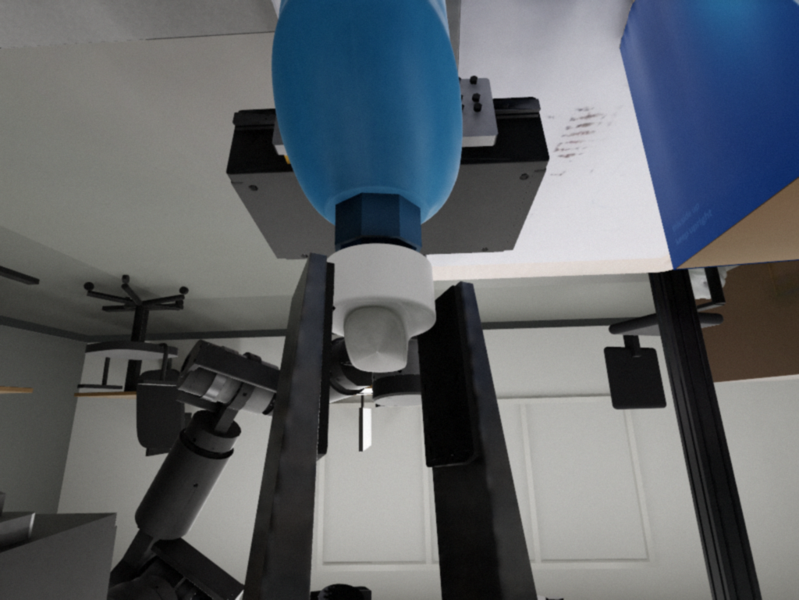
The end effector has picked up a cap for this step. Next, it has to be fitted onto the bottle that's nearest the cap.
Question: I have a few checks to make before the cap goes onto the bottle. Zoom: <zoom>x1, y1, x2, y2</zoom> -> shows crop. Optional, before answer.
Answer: <zoom>300, 160, 520, 380</zoom>
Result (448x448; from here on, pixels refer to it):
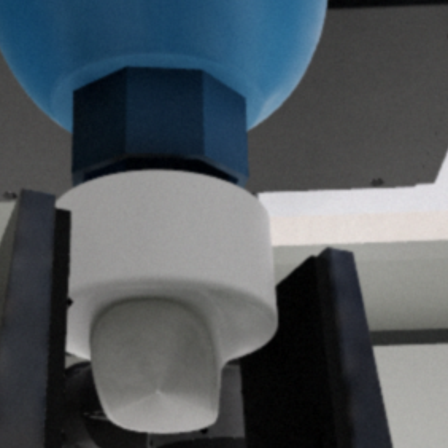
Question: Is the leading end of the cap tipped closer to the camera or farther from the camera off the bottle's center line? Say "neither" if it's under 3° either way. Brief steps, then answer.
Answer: Leading end at (160, 227)
20 mm back along its center line: (158, 361)
If it were straight, that would be at (161, 366)
The difference has a component of 3.6 px closer to the camera
At about 1.29 px/mm, that's 3.6 / 1.29 = 2.8 mm
Its tail end leans asin(2.8 / 20) = 8° that way, so its leading end points farther from the camera
=> farther
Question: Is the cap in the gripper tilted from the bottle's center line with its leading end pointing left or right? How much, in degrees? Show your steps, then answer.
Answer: Leading end at (160, 227)
20 mm back along its center line: (158, 361)
If it were straight, that would be at (161, 366)
The difference has a component of 3.0 px left
At about 7.39 px/mm, that's 3.0 / 7.39 = 0.4 mm
Its tail end leans asin(0.4 / 20) = 1° that way, so its leading end points right
=> 1° right
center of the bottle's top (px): (158, 189)
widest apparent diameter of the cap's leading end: 220 px
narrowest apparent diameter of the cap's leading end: 103 px
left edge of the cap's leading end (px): (49, 226)
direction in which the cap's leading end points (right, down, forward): [-0.01, -0.92, 0.40]
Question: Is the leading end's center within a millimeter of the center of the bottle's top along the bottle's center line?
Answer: no
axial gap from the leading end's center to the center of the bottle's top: 5.9 mm
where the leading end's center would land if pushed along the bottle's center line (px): (159, 189)
